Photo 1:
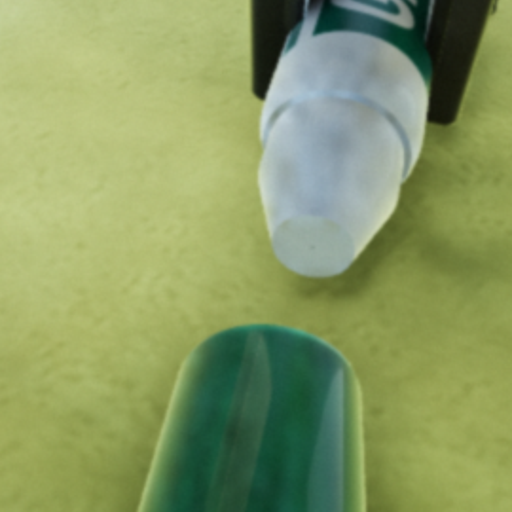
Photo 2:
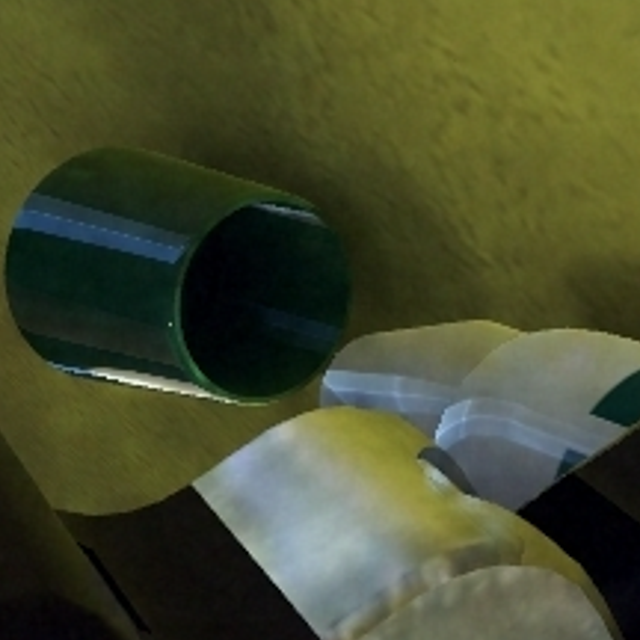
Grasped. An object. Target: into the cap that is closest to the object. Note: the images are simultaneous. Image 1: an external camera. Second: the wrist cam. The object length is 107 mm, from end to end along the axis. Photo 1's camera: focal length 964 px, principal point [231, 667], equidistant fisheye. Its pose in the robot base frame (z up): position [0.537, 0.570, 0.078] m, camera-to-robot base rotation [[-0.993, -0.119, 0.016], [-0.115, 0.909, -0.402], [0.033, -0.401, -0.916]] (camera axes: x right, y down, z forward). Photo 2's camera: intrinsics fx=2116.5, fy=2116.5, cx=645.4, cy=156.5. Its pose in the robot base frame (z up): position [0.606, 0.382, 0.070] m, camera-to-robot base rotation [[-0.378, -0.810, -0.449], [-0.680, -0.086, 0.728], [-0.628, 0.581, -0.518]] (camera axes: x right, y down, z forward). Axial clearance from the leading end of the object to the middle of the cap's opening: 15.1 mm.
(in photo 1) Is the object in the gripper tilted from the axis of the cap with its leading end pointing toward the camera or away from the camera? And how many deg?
Away, 1.1°
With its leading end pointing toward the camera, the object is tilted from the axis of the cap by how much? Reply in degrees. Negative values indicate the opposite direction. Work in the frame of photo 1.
-1.1
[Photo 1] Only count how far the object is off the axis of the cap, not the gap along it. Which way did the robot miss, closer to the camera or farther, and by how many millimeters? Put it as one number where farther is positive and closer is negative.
-3.7 mm
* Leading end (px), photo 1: [313, 247]
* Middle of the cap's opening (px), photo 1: [269, 385]
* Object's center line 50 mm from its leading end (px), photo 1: [369, 13]
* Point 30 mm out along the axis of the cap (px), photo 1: [295, 183]
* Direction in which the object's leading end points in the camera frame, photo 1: [-0.20, 0.90, -0.39]
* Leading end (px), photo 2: [367, 391]
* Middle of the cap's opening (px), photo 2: [266, 299]
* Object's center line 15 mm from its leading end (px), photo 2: [512, 448]
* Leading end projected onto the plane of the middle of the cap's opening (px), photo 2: [245, 357]
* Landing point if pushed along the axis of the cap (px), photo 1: [301, 360]
